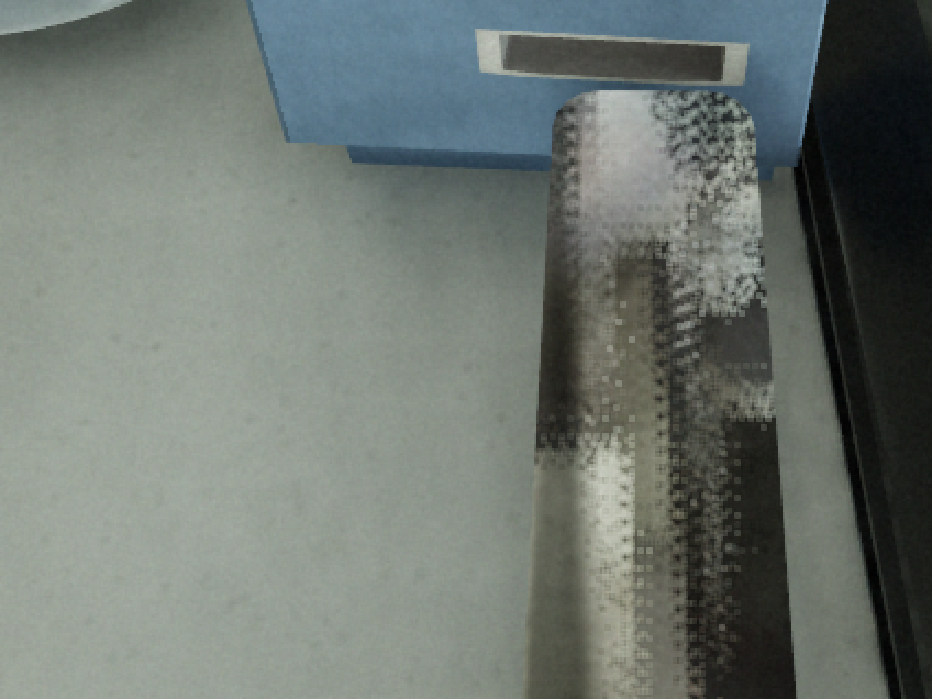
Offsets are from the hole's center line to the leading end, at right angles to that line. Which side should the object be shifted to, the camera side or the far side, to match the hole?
The far side, 0.9 mm.
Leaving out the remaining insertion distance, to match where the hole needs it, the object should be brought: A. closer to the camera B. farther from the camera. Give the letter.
B
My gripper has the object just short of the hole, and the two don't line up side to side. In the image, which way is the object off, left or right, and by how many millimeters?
Right, 6.6 mm
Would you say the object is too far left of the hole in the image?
No
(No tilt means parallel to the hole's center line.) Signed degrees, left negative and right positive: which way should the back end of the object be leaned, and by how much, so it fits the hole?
-2.7°
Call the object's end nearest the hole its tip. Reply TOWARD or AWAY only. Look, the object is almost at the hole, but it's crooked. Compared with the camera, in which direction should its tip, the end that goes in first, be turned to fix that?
AWAY
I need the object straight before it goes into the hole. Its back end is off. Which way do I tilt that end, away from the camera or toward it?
Toward the camera.
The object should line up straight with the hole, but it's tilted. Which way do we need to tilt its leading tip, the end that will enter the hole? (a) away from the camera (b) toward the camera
a
